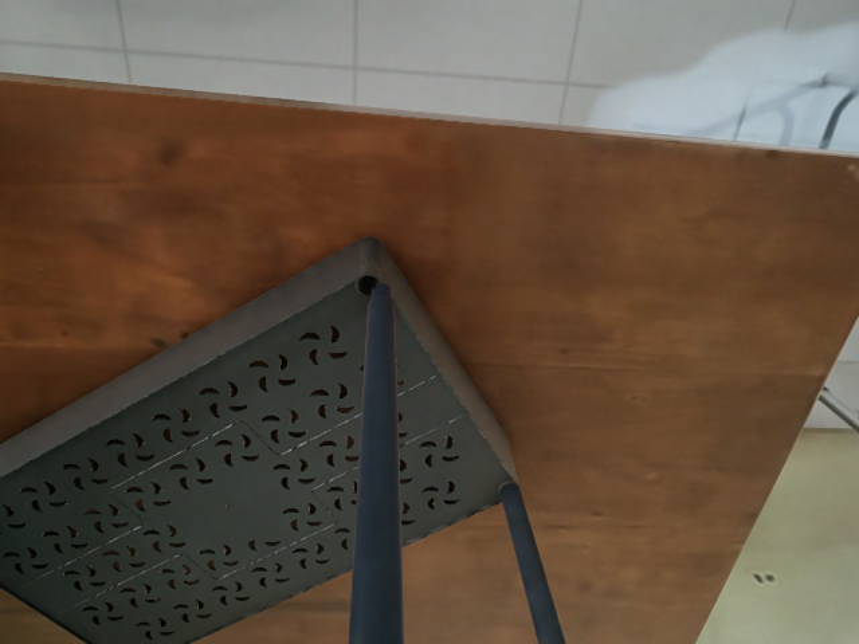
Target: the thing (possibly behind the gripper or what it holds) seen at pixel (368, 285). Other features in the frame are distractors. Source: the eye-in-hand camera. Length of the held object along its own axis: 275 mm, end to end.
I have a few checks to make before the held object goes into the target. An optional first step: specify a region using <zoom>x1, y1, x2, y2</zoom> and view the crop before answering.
<zoom>310, 210, 450, 350</zoom>
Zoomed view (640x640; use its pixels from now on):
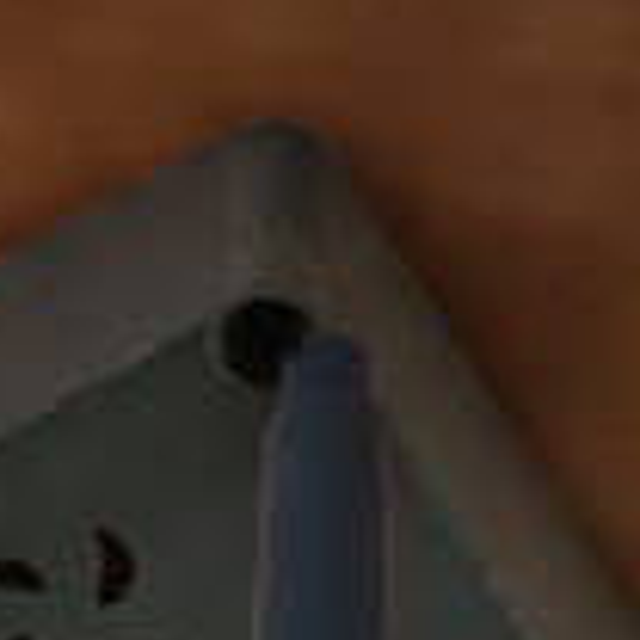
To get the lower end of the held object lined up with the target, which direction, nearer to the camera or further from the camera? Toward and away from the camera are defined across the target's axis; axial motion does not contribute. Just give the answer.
nearer
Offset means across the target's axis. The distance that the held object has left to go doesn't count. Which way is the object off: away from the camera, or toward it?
away
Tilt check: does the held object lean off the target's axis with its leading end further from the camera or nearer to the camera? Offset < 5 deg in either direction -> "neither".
neither
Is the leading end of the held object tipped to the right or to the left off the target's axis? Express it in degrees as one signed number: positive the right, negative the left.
+1
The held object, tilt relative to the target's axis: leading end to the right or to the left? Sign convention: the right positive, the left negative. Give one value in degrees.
+1
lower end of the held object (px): x=328, y=375
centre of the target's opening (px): x=267, y=342
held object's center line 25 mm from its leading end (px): x=327, y=466
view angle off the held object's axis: 27 deg
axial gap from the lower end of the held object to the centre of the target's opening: 1.0 mm
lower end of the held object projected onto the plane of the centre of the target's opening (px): x=328, y=372
